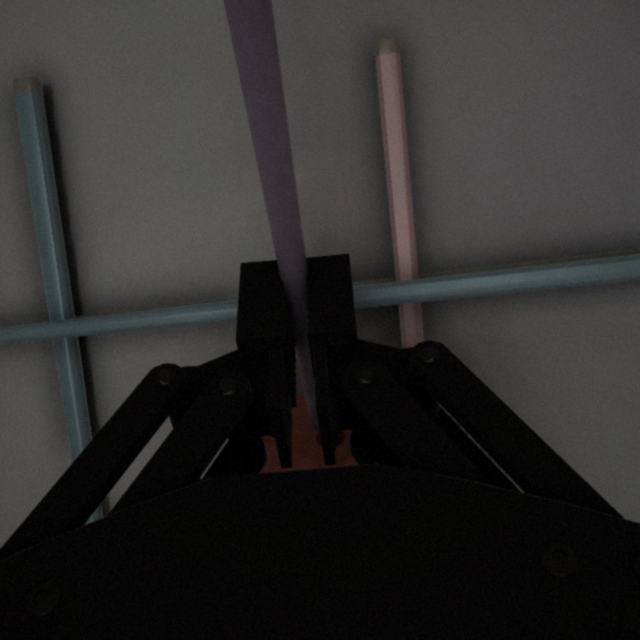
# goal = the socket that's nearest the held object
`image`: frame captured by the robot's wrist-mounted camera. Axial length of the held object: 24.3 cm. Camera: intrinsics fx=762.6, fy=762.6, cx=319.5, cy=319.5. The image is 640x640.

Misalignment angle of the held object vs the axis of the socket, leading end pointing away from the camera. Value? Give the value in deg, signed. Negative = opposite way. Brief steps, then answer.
Leading end at [319, 427]
50 mm back along its center line: [293, 273]
If it were straight, that would be at [290, 235]
The difference has a component of 32.3 px toward the camera
At about 3.0 px/mm, that's 32.3 / 3.0 = 10.8 mm
Its rear end leans asin(10.8 / 50) = 12° that way, so its leading end points away from the camera
So: 12
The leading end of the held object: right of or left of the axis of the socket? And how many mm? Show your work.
Leading end at [319, 427], socket at [330, 436]
Gap along the axis ≈ 1.5 mm
Pushed straight in, it lands at [320, 431]
Its miss has a component of 9.3 px left
Scale that way ≈ 4.48 px/mm
Offset = 9.3 / 4.48 = 2.1 mm
So: left, 2.1 mm
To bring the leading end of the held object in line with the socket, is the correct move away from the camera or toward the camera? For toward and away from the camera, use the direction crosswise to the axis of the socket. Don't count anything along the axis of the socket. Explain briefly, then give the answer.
Leading end at [319, 427], socket at [330, 436]
Gap along the axis ≈ 1.5 mm
Pushed straight in, it lands at [320, 431]
Its miss has a component of 6.4 px away from the camera
Scale that way ≈ 3.25 px/mm
Offset = 6.4 / 3.25 = 2.0 mm
So: toward
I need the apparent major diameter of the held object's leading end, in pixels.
16 px
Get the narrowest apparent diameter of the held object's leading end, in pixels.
13 px
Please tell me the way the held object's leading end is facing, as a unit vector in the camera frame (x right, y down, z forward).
[0.09, 0.64, 0.76]
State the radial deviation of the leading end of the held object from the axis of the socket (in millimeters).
2.9 mm
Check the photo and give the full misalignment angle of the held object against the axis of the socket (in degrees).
12°
